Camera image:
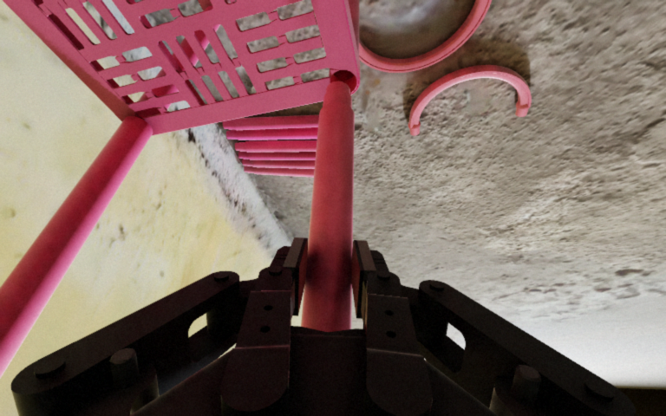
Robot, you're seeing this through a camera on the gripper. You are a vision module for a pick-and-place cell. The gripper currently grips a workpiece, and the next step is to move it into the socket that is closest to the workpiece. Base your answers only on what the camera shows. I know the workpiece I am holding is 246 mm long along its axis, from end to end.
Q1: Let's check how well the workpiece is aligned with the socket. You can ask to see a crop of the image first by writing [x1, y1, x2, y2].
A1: [250, 20, 410, 180]
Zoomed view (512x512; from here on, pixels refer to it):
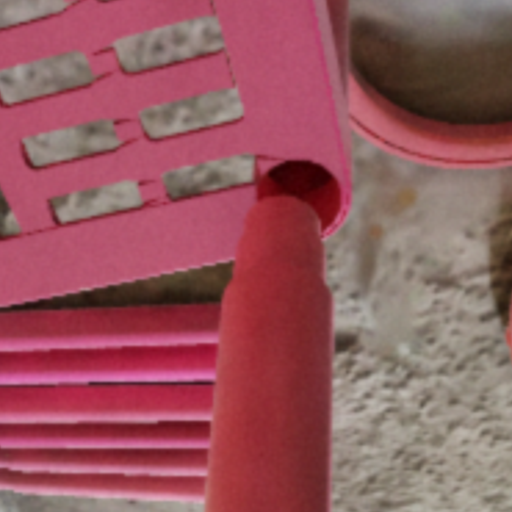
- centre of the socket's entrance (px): (299, 200)
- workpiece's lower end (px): (282, 227)
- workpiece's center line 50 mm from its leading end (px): (273, 396)
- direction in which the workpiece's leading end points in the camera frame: [0.04, -0.88, 0.47]
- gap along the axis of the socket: 20.1 mm
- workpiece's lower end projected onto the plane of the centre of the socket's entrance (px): (285, 180)
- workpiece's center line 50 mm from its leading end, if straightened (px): (271, 370)
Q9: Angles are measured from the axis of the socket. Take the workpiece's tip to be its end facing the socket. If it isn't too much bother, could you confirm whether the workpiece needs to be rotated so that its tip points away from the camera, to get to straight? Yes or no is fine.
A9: Yes
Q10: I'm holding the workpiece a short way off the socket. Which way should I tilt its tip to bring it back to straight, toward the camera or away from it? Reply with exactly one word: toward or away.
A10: away
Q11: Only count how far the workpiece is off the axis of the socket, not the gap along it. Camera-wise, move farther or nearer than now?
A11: Farther
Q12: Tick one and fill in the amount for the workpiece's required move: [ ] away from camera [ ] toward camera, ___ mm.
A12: Away from camera, 4.9 mm
